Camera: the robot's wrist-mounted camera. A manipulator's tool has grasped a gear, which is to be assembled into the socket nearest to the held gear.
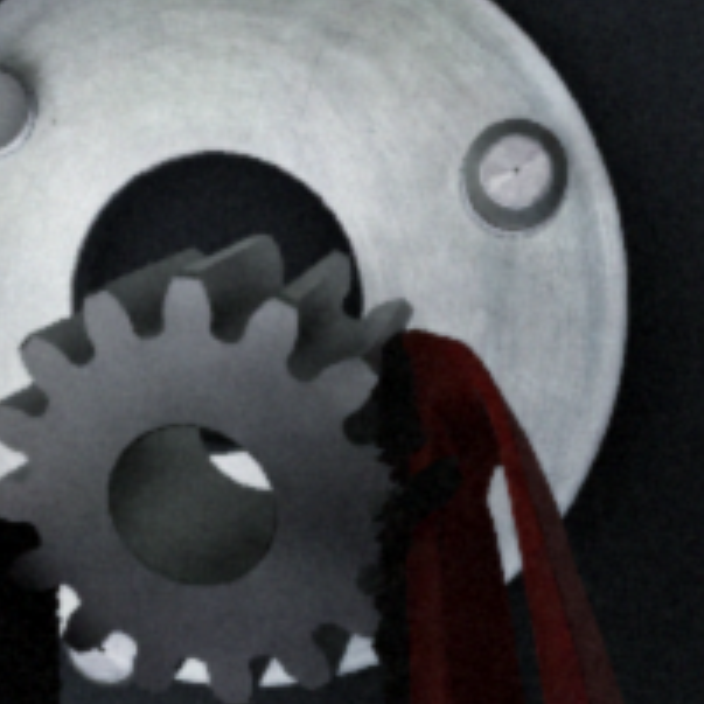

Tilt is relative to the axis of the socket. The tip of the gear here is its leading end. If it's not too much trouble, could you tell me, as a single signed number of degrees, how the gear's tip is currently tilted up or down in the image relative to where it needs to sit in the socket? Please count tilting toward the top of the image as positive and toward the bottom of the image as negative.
+8°

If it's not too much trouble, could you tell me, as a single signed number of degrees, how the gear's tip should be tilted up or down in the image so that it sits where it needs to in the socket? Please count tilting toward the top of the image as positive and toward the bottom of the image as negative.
-8°

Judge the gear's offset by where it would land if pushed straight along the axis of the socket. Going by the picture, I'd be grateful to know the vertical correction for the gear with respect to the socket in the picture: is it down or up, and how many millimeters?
Up, 10.7 mm

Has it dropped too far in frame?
Yes

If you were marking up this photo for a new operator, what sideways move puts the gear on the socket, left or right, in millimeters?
Left, 22.0 mm

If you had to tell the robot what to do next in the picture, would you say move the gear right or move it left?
I'd say move it left.

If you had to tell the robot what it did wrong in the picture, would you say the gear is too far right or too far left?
I'd say it's too far right.
